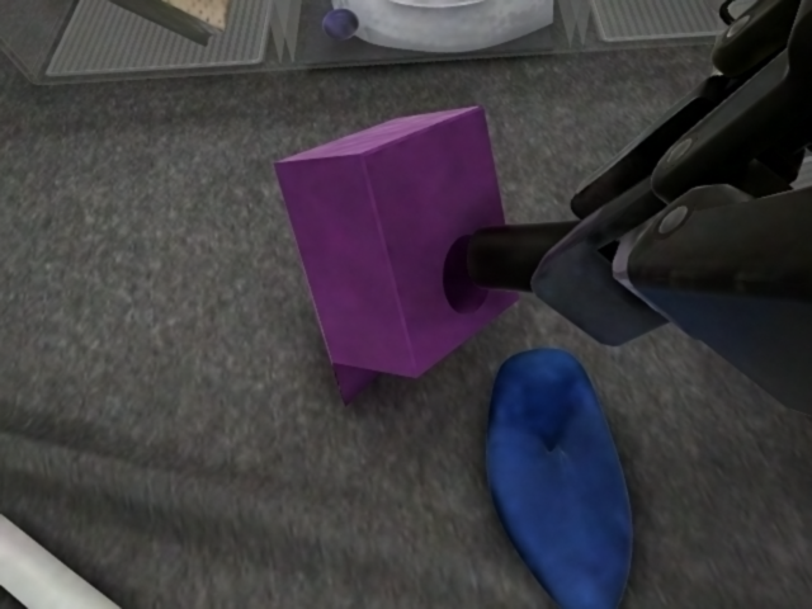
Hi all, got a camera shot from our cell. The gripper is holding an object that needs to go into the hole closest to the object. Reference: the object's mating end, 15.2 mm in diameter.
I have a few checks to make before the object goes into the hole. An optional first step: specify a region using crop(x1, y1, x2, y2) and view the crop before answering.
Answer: crop(370, 160, 580, 370)
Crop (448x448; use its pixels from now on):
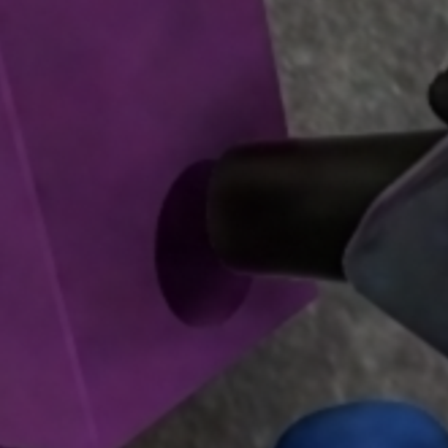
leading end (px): (242, 207)
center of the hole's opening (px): (209, 244)
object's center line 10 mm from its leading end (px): (326, 208)
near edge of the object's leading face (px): (204, 205)
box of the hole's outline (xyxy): [155, 159, 258, 329]
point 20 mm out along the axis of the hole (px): (375, 253)
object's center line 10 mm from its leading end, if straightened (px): (323, 210)
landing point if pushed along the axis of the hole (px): (224, 207)
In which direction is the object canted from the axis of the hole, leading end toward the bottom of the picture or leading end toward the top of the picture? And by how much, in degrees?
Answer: down, 1°
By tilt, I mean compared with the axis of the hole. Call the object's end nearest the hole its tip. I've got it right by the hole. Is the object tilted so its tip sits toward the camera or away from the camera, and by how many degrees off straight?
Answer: Tip toward the camera, 4°
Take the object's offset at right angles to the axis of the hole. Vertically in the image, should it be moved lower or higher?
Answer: Lower
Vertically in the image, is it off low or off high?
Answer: High
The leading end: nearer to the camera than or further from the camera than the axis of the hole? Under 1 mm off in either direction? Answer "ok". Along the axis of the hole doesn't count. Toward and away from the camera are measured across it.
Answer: further
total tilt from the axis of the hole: 4°
